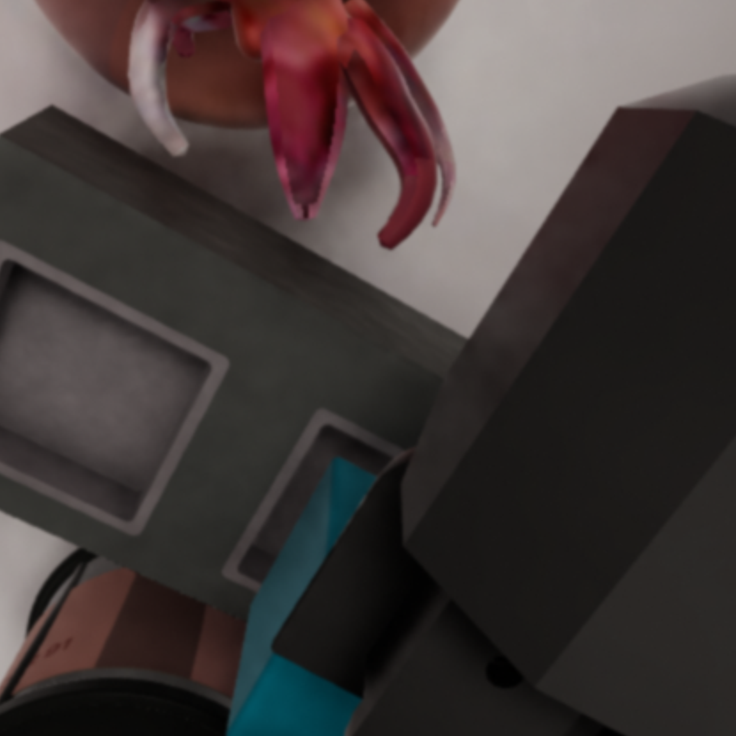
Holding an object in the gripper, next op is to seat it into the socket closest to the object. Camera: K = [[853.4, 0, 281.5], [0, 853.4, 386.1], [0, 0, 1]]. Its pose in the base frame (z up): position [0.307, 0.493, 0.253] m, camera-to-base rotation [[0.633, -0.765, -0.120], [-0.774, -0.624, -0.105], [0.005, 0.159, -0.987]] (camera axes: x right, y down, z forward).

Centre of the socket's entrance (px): (365, 543)
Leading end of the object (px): (379, 578)
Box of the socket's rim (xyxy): [226, 422, 509, 648]
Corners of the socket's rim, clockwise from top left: (326, 422), (509, 517), (398, 648), (226, 568)
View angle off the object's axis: 33°
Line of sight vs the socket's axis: 37°
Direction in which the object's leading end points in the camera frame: [0.09, -0.36, 0.93]
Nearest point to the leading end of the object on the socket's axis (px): (367, 570)
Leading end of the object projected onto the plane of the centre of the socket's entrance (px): (375, 551)

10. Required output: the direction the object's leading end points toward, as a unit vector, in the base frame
[0.21, 0.06, -0.98]

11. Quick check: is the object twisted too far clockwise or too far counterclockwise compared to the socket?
counterclockwise

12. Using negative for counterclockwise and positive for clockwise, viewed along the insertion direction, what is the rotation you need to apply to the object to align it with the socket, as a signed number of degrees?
+2°

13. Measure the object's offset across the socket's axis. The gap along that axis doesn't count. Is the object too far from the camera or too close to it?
Too far from the camera, by 2.4 mm.

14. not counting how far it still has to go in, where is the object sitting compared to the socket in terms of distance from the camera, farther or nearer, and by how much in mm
farther, 2.4 mm

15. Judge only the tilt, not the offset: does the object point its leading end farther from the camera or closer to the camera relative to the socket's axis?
Farther

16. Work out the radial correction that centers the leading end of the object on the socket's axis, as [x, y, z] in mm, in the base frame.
[0.0, 3.1, 0.5]

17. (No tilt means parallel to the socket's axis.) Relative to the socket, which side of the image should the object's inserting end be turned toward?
Left

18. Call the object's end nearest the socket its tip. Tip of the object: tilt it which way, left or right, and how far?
3° to the left

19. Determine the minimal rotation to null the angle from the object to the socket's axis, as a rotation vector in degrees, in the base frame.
[6, -2, 1]

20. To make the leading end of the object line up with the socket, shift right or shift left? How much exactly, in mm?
Left, 2.1 mm

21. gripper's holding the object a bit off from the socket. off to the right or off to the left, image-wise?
to the right
